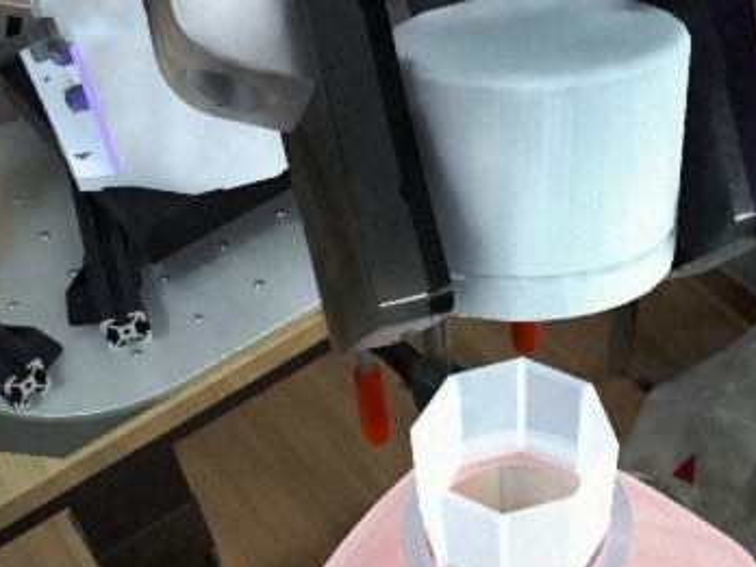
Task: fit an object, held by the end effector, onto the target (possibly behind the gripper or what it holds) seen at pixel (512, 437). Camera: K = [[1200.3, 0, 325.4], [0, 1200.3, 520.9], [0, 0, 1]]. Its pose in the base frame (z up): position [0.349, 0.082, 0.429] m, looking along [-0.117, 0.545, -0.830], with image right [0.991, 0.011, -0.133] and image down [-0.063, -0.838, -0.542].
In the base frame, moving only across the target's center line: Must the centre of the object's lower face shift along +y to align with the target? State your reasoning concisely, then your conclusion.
Move right ≈ -1.2 mm, along [1.00, -0.07, 0.00]
Move to the far side ≈ -1.6 mm, along [0.07, 1.00, 0.00]
y: -1.2 × -0.07 + -1.6 × 1.0 = -1.5 mm
Answer: no
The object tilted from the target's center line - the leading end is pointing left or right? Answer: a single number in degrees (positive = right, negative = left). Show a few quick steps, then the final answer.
Leading end at (522, 254)
20 mm back along its center line: (527, 64)
If it were straight, that would be at (523, 101)
The difference has a component of 4.5 px right
At about 10.54 px/mm, that's 4.5 / 10.54 = 0.4 mm
Its rear end leans asin(0.4 / 20) = 1° that way, so its leading end points left
Answer: -1
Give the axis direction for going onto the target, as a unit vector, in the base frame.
[0.00, 0.00, -1.00]
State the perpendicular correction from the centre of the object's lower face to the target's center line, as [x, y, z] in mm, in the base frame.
[-1.4, -1.5, 0.0]
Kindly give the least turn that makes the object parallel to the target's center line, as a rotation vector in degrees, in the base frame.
[20, -3, 0]
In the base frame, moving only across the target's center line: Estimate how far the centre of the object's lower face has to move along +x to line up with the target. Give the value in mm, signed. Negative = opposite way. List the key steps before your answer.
Move right ≈ -1.2 mm, along [1.00, -0.07, 0.00]
Move to the far side ≈ -1.6 mm, along [0.07, 1.00, 0.00]
x: -1.2 × 1.0 + -1.6 × 0.07 = -1.3 mm
Answer: -1.3
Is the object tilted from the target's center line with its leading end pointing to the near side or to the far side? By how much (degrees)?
near side, 21 degrees
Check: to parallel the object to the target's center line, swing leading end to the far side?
yes
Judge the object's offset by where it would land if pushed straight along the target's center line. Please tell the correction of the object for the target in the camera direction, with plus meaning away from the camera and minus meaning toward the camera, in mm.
-1.6 mm
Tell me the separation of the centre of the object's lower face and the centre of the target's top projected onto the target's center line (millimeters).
30.8 mm
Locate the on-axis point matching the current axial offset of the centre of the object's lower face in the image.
(511, 265)
